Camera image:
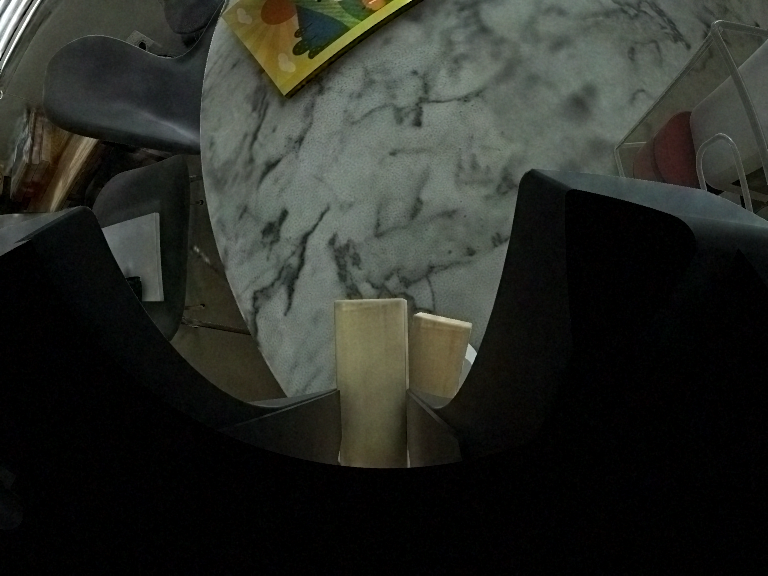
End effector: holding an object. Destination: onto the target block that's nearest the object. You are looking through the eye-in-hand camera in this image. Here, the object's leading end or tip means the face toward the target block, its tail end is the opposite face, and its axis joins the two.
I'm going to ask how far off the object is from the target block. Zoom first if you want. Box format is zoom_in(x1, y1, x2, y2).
zoom_in(190, 200, 560, 570)
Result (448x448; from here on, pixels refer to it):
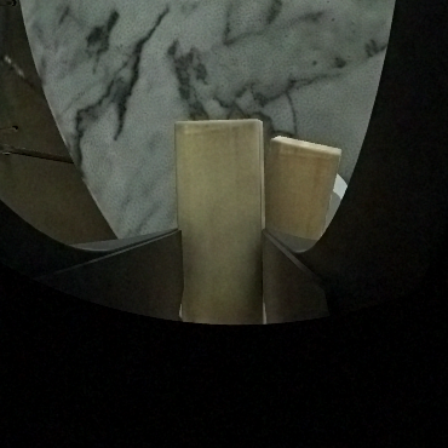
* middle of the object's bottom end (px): (226, 240)
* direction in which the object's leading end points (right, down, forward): [0.13, 0.07, 0.99]
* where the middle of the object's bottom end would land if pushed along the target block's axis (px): (243, 225)
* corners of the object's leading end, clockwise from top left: (185, 122), (262, 120), (266, 347), (194, 344)
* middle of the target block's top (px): (282, 249)
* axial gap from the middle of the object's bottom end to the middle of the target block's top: 18.5 mm
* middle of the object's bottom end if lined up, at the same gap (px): (270, 269)
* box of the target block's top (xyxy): [229, 137, 341, 345]
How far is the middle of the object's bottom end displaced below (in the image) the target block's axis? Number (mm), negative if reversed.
-8.1
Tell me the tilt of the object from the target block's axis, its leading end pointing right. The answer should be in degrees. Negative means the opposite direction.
-9
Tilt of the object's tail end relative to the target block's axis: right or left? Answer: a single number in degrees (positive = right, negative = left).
9
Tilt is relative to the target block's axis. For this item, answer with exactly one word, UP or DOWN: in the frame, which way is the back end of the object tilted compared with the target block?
UP
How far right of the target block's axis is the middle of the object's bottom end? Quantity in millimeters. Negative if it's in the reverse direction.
-14.3
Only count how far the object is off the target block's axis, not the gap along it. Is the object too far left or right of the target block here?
left
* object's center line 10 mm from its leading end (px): (221, 248)
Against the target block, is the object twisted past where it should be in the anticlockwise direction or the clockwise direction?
anticlockwise
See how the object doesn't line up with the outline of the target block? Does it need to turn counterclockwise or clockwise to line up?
clockwise
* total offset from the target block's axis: 16.4 mm
